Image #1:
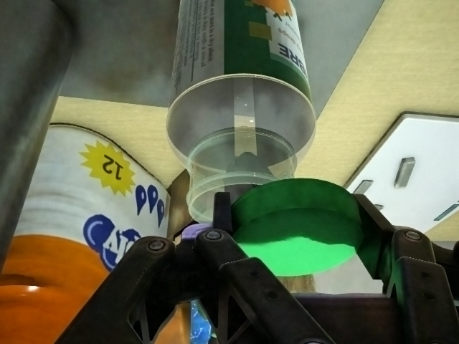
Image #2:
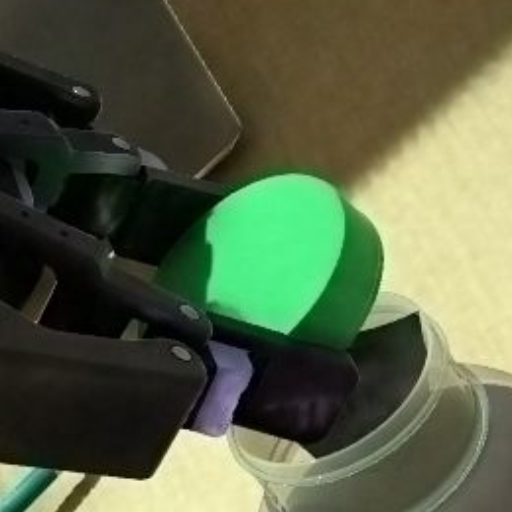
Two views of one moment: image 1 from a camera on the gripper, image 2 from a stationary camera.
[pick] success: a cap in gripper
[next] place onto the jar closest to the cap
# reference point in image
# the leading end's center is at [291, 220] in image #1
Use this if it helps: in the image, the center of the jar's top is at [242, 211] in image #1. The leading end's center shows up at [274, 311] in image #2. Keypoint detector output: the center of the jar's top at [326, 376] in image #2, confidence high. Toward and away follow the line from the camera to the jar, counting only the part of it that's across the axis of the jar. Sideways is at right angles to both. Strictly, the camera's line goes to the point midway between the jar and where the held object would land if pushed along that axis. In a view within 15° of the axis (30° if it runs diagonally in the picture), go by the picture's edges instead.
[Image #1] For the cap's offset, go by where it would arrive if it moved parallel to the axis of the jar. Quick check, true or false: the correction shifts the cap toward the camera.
False
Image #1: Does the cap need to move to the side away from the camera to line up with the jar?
Yes
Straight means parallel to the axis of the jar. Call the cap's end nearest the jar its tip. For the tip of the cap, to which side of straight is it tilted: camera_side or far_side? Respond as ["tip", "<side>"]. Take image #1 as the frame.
["tip", "far_side"]
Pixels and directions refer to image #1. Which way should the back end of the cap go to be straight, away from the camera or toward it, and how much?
Away from the camera, 9 degrees.
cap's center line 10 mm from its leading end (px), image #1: [293, 239]
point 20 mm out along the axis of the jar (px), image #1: [244, 251]
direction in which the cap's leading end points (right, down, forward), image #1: [0.00, -0.74, 0.67]
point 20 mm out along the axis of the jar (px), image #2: [286, 316]
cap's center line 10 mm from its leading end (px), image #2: [248, 285]
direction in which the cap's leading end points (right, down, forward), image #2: [0.55, 0.54, 0.64]
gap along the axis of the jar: 7 mm
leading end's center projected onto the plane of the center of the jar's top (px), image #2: [287, 331]
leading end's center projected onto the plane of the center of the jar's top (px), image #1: [289, 207]
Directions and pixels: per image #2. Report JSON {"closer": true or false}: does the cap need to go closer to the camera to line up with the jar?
{"closer": true}
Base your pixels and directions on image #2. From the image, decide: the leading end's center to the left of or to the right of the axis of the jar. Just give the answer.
left
